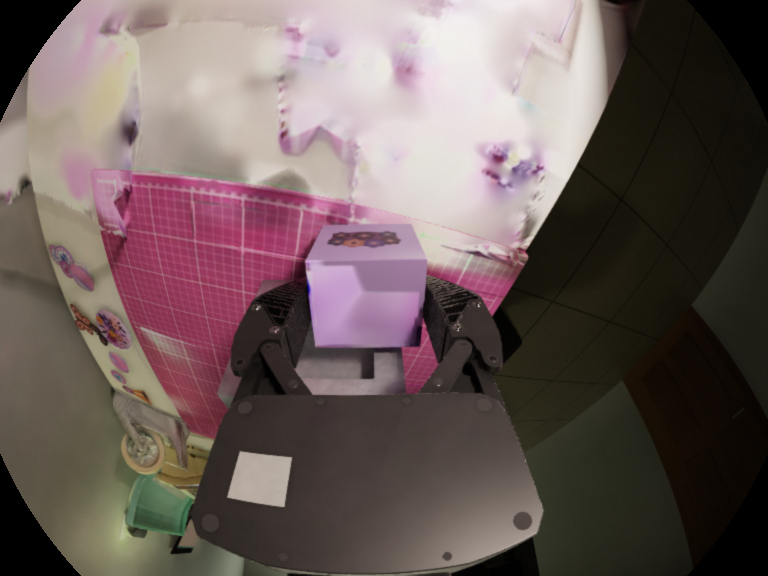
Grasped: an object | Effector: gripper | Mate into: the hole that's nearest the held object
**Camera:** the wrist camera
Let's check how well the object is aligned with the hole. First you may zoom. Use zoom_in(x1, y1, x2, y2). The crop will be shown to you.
zoom_in(170, 100, 550, 480)
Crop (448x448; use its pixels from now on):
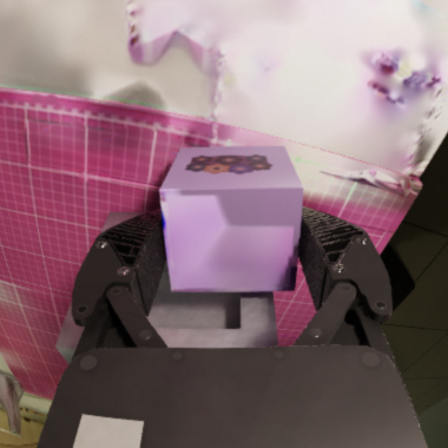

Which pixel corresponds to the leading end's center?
(233, 258)

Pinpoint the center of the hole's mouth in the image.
(180, 281)

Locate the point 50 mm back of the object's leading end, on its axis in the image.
(231, 182)

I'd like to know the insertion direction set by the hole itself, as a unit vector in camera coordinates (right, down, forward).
[-0.02, 0.79, 0.62]

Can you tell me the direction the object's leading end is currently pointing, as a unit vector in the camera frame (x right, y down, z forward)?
[-0.01, 0.87, 0.49]

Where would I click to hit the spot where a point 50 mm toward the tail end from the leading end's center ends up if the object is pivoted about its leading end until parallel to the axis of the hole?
(231, 189)

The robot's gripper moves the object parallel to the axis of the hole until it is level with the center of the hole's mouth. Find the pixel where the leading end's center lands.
(233, 267)

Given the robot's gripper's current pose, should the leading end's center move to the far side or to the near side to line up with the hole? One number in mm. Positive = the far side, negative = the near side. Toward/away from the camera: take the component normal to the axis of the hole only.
-7.2

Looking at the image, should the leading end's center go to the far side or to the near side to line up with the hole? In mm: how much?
Near side, 7.2 mm

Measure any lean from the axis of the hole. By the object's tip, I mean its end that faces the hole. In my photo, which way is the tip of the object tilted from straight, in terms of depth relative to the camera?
Toward the camera

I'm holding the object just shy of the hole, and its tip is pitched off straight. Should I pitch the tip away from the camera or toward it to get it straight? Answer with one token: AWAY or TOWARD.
AWAY

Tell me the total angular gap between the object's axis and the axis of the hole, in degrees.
9°
